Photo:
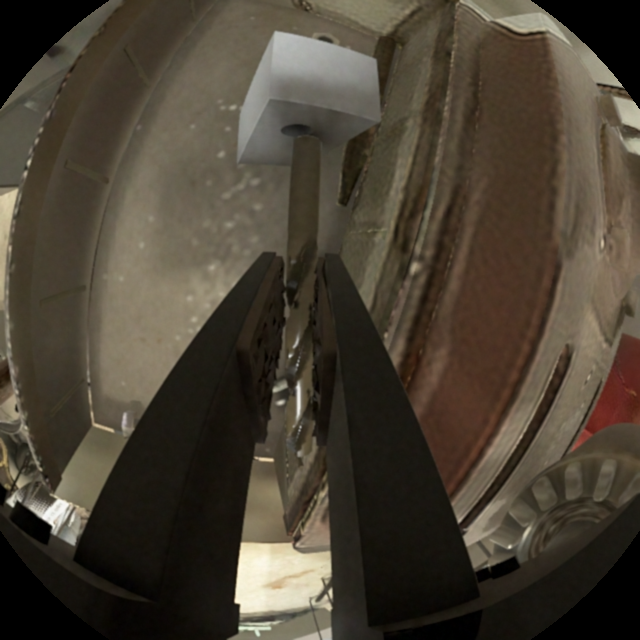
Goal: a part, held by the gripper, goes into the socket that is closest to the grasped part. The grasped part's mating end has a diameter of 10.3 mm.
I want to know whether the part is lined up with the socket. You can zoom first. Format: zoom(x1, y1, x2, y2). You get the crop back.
zoom(230, 110, 370, 250)
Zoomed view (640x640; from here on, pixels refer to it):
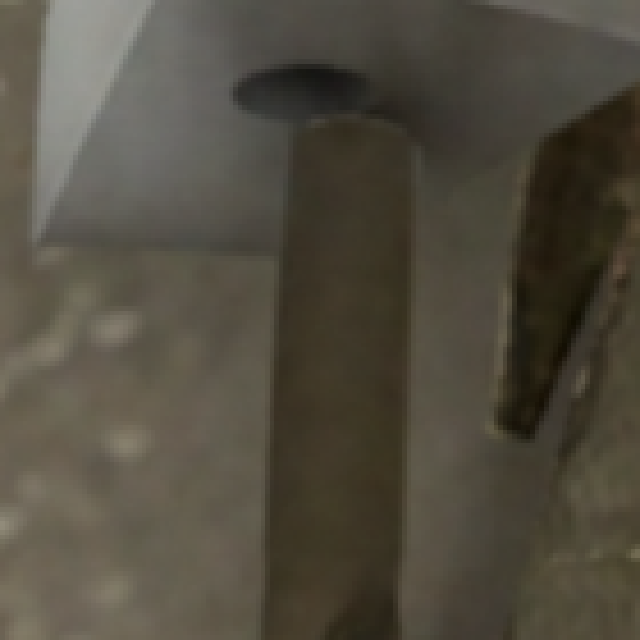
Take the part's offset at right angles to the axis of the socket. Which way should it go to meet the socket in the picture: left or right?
Left
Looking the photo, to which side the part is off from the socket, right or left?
Right
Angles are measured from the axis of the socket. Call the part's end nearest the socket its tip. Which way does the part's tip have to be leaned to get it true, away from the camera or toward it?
Toward
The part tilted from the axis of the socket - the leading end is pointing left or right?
Right
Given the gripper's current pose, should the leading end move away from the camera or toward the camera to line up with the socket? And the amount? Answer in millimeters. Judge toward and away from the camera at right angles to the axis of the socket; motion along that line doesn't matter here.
5.4 mm toward
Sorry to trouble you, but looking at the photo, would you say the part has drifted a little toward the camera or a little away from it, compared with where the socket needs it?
away
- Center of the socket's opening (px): (306, 94)
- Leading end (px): (352, 143)
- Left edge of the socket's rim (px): (230, 96)
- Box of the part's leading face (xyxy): [286, 110, 419, 172]
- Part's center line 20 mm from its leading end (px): (340, 370)
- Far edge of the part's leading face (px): (350, 172)
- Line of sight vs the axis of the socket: 65°
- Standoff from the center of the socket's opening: 1.9 mm
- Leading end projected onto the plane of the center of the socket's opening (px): (352, 122)
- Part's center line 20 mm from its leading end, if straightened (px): (350, 378)
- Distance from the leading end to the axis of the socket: 6.5 mm
